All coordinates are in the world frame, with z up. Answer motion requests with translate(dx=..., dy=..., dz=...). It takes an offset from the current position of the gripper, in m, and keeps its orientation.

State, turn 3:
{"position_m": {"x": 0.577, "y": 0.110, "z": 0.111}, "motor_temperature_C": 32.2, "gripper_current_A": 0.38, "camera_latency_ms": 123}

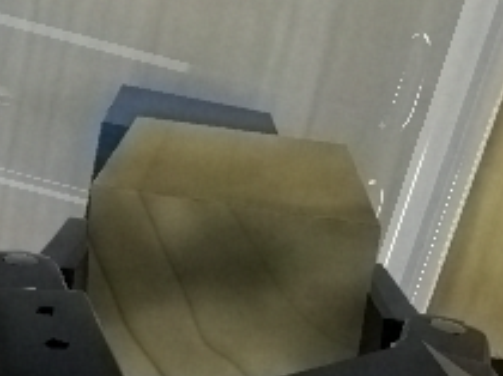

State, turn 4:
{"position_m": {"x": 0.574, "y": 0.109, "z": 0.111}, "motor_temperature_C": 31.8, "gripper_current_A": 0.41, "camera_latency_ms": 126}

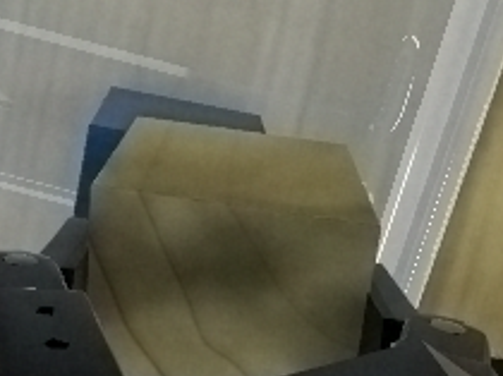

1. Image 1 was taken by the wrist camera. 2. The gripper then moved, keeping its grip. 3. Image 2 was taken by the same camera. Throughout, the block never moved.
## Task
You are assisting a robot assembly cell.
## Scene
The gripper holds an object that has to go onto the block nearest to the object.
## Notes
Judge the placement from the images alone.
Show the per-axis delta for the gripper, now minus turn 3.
{"x": -0.003, "y": -0.001, "z": 0.000}
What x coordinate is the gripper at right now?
0.574
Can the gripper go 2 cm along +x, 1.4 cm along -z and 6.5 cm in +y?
translate(dx=0.020, dy=0.065, dz=-0.014)
